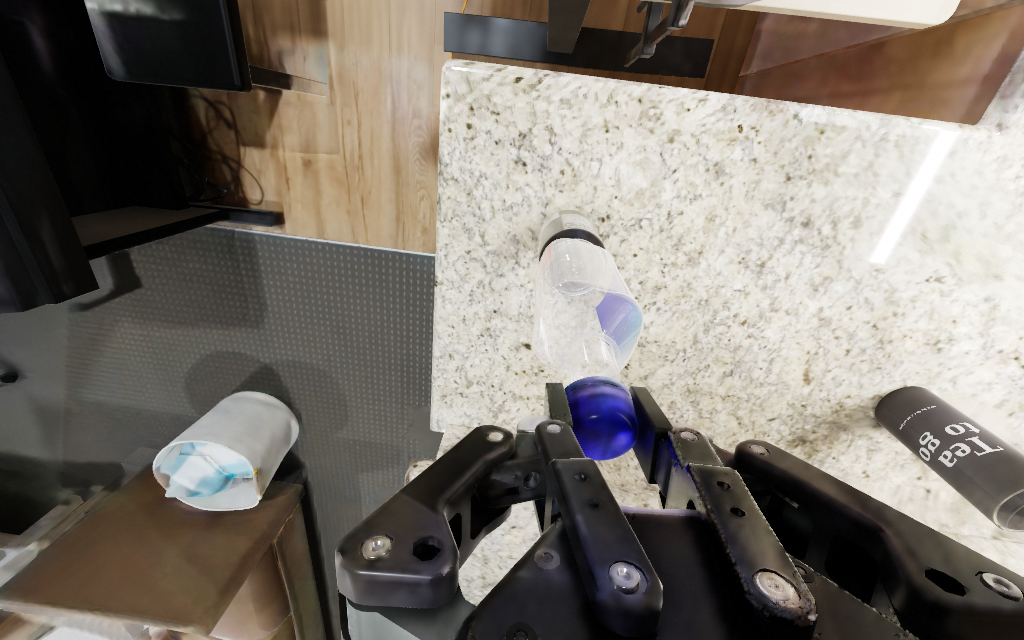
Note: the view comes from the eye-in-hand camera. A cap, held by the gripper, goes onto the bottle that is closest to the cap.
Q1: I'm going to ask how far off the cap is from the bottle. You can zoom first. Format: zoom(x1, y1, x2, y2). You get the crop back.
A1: zoom(490, 290, 710, 510)
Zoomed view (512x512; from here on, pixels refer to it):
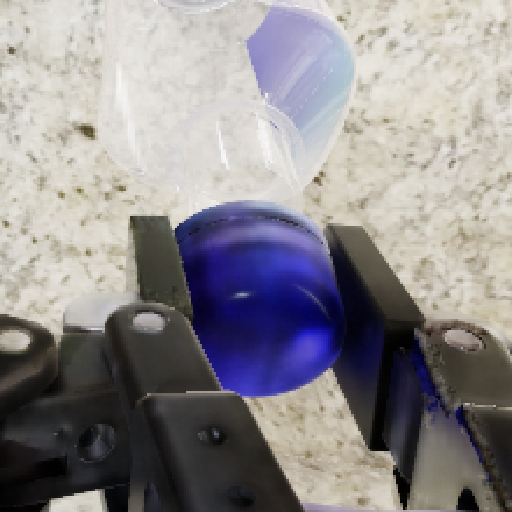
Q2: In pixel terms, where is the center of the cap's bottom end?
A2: (242, 261)
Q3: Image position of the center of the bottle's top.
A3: (245, 207)
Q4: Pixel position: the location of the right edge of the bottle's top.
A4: (304, 197)
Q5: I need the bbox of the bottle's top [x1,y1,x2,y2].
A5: [187, 158, 304, 253]
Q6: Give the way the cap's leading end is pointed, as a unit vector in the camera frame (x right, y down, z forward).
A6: [0.04, -0.57, 0.82]
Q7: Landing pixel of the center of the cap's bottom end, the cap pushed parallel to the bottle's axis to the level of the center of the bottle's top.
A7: (224, 162)
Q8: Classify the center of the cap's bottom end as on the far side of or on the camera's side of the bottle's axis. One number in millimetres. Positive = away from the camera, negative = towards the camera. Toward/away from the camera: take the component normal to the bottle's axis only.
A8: -12.4
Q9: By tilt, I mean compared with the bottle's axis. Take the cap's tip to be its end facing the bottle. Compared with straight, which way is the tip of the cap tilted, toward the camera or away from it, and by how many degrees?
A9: Toward the camera, 9°
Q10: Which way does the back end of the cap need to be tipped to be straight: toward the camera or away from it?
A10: The back end needs to be tipped toward the camera.
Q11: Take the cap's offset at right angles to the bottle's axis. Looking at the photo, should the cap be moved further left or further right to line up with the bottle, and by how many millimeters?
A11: Further right, 2.6 mm
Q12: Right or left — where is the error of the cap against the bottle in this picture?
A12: Left
